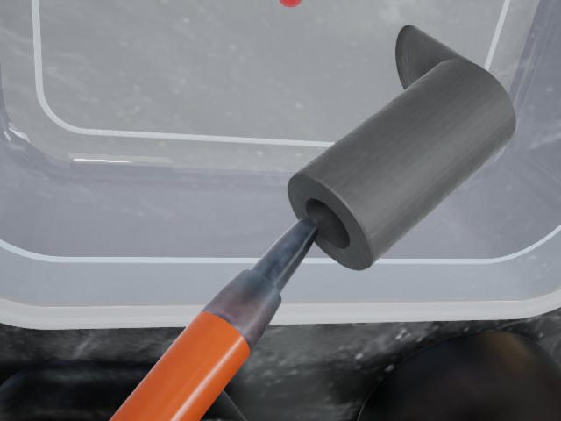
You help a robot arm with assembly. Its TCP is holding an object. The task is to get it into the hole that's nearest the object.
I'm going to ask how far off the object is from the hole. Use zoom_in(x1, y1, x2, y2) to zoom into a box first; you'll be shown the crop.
zoom_in(90, 50, 400, 360)
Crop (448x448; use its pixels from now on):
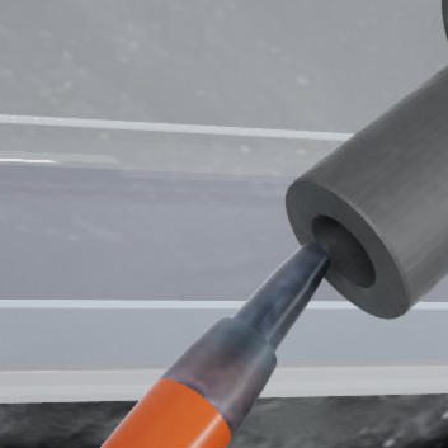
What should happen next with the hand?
Tilt the object's tail end 10 degrees toward the top of the picture and 13 degrees further from the camera, pivoting on its leading end. Move the object 2.6 mm toward the bottom of the picture and 2.1 mm nearer to the camera. Then guide it straight in.
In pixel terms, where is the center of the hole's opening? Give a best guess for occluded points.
(343, 251)
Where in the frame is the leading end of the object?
(322, 247)
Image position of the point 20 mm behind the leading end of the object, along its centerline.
(255, 332)
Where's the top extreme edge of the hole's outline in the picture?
(314, 217)
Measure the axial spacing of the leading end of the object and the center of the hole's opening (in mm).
1.3
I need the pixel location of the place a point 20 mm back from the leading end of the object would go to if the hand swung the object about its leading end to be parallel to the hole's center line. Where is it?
(230, 322)
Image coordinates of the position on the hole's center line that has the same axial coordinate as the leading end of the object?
(337, 256)
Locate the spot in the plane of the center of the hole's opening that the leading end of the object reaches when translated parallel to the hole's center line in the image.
(328, 242)
